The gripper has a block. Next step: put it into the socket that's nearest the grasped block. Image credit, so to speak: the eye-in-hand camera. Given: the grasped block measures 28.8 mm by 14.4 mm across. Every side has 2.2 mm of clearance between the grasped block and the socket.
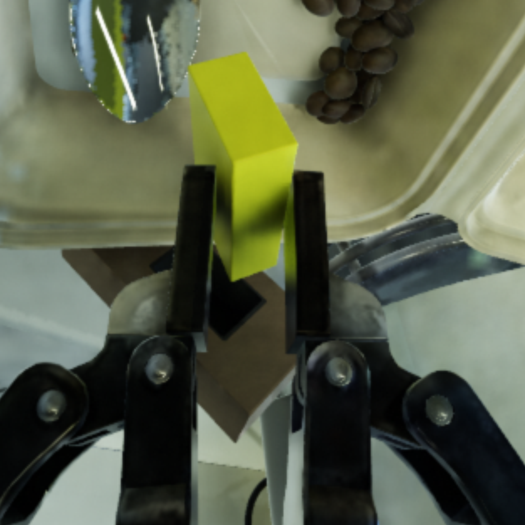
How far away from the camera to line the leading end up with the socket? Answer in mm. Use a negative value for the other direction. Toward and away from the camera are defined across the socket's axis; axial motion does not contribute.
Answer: -3
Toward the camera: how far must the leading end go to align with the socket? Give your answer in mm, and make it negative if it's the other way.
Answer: +3
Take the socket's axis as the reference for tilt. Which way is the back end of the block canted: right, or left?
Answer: It's canted left.
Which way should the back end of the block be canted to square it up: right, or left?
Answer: It should be canted right.
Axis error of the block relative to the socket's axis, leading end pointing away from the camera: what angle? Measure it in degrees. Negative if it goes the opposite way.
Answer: +7
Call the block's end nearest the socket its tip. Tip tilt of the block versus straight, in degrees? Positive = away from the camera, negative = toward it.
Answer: +7°
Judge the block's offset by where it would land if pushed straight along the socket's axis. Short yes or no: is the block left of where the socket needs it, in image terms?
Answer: No
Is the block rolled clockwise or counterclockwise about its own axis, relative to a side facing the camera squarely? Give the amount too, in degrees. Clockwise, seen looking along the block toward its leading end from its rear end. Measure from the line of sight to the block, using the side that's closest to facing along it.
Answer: 23 deg counterclockwise
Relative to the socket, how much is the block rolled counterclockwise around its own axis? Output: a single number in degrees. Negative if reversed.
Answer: -24
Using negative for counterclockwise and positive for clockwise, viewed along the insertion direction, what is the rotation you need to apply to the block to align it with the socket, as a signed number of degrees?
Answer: -24°
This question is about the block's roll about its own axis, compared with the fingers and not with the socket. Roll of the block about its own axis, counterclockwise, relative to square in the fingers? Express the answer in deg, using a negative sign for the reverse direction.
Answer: +23
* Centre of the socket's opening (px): (207,283)
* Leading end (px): (235,232)
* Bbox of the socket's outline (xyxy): [152, 235, 262, 337]
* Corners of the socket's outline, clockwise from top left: (152,267), (194,235), (262,299), (222,337)
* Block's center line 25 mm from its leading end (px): (237,187)
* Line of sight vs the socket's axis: 29 deg
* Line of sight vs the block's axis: 28 deg
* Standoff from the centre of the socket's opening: 29 mm
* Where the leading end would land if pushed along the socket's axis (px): (222,280)
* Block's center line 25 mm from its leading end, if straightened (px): (249,180)
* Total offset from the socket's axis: 5 mm
